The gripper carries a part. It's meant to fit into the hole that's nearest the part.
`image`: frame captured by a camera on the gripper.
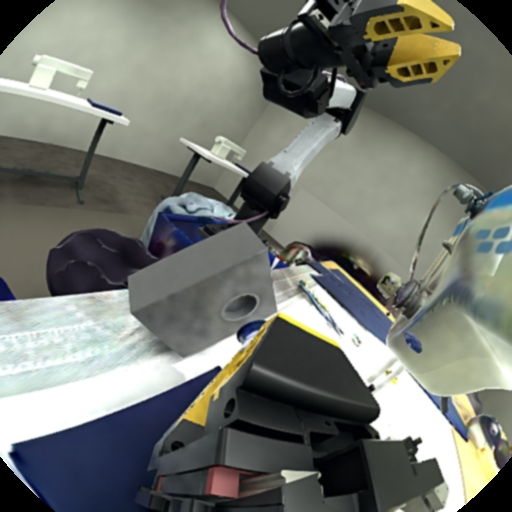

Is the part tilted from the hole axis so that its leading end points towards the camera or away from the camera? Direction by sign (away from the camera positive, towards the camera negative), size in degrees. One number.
+7
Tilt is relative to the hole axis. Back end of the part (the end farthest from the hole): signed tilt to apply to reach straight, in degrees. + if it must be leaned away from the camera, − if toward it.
7°
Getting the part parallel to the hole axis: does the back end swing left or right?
right
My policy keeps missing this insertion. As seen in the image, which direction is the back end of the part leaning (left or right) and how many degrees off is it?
Left, 7 degrees
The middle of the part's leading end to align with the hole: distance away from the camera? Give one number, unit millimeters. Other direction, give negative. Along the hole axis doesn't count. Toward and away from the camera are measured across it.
+6.0
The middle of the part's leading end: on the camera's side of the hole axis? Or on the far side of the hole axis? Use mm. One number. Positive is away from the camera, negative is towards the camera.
-6.0
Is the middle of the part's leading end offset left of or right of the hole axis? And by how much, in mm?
0.0 mm
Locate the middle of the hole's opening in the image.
x=240, y=307
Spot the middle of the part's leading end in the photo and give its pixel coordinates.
x=254, y=331
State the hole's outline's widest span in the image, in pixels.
35
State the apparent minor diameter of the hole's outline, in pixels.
19
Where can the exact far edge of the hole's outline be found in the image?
x=245, y=315
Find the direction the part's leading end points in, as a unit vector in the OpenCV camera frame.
[-0.31, -0.56, 0.77]
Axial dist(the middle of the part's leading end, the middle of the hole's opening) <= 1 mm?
no
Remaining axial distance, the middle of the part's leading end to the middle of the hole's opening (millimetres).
23.5 mm
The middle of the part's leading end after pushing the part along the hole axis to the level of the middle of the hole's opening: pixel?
x=238, y=303
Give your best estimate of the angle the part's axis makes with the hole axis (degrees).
10
